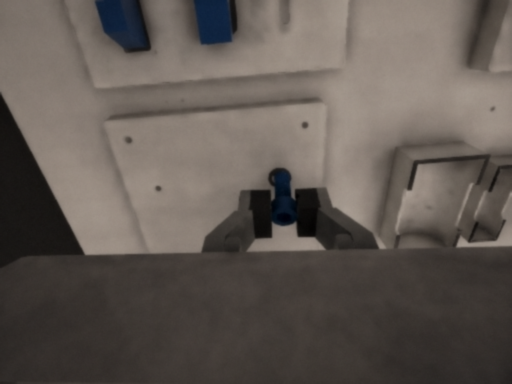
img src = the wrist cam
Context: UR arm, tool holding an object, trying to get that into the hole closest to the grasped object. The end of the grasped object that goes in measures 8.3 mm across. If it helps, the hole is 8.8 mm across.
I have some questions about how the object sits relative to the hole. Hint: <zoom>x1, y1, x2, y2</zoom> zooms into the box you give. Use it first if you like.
<zoom>230, 130, 330, 230</zoom>
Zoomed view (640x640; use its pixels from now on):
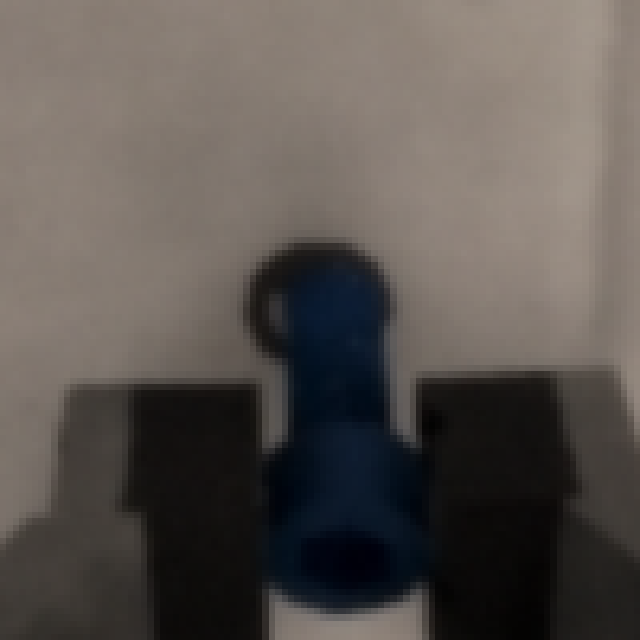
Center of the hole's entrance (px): [318, 307]
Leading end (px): [331, 297]
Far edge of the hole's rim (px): [328, 350]
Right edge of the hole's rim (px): [368, 295]
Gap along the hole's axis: 5.5 mm
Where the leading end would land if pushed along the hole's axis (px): [324, 269]
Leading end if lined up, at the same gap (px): [325, 336]

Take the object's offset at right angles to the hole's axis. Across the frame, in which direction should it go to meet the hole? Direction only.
left

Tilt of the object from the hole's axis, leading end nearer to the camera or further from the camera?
Nearer

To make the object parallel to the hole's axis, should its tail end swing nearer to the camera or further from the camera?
Nearer

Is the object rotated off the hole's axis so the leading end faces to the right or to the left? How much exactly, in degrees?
Right, 7.2°

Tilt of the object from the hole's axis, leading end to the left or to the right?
Right

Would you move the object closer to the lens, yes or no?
No

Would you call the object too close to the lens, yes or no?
Yes
